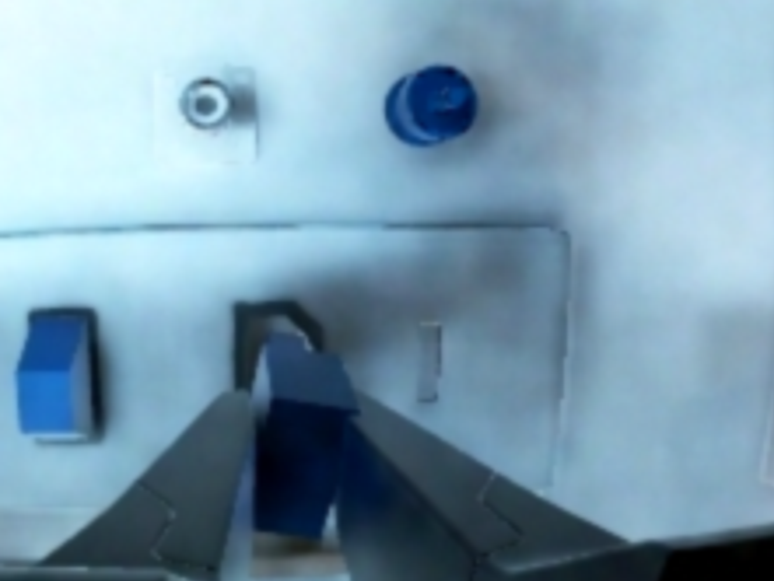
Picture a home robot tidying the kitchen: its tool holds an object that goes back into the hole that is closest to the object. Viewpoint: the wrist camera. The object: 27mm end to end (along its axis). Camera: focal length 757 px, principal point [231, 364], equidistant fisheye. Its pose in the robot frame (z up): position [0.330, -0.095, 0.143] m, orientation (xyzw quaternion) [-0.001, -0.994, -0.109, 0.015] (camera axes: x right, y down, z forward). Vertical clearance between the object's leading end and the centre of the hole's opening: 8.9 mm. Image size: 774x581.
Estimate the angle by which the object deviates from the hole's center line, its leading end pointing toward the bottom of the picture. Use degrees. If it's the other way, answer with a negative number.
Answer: -13.4
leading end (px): [280, 379]
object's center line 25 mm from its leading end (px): [296, 465]
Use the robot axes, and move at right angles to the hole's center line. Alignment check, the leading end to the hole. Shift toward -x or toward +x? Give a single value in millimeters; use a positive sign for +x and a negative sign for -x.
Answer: -0.4
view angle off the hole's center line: 14.0°
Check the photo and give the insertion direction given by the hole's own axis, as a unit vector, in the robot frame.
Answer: [0.00, 0.00, -1.00]
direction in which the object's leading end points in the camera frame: [-0.03, -0.44, 0.90]
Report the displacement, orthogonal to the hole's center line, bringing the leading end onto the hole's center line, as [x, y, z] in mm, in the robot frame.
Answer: [-0.4, 0.3, 0.0]
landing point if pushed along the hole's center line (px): [276, 367]
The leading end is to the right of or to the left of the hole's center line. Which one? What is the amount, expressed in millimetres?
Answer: left, 0.4 mm
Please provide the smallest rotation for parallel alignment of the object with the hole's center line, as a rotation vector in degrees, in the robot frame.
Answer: [13, 0, 0]
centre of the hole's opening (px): [278, 369]
